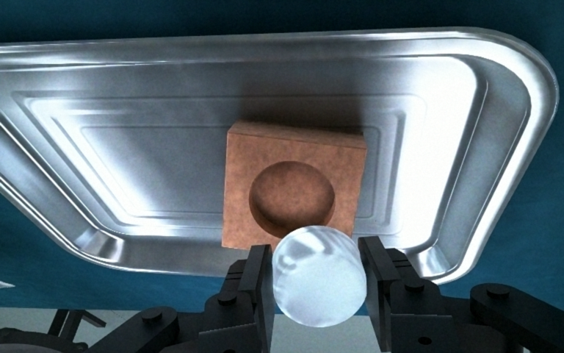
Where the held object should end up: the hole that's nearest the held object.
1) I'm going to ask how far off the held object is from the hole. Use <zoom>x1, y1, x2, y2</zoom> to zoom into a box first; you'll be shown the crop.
<zoom>160, 100, 370, 310</zoom>
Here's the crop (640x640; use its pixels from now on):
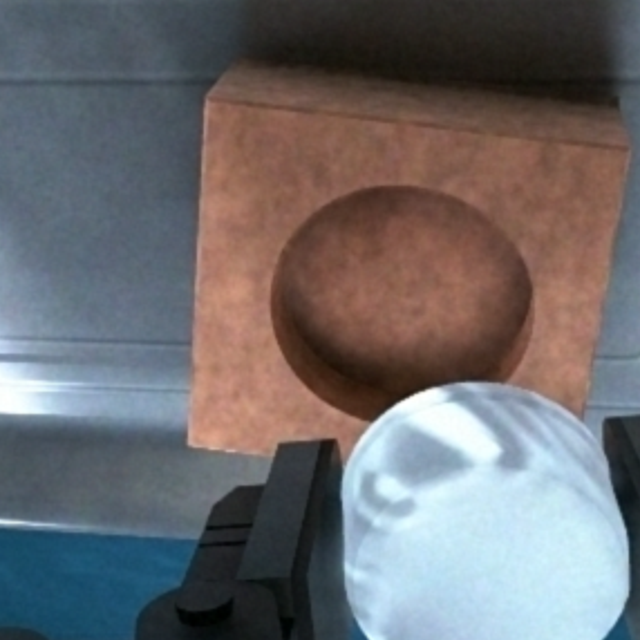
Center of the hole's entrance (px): (401, 310)
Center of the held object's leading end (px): (476, 496)
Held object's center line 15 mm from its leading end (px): (483, 575)
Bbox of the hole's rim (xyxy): [270, 185, 534, 426]
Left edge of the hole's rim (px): (269, 296)
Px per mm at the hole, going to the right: 7.2
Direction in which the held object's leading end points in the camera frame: [0.02, -0.38, 0.92]
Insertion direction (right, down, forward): [0.09, -0.36, 0.93]
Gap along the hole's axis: 29.9 mm
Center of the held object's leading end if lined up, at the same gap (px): (382, 414)
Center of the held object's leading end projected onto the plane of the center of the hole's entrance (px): (480, 381)

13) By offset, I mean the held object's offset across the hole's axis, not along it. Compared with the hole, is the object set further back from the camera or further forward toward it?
Further back

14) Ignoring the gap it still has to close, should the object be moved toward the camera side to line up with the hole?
Yes

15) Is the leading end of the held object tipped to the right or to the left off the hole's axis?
Left

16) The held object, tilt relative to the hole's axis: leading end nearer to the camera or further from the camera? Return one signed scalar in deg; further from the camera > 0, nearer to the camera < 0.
-1
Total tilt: 4°
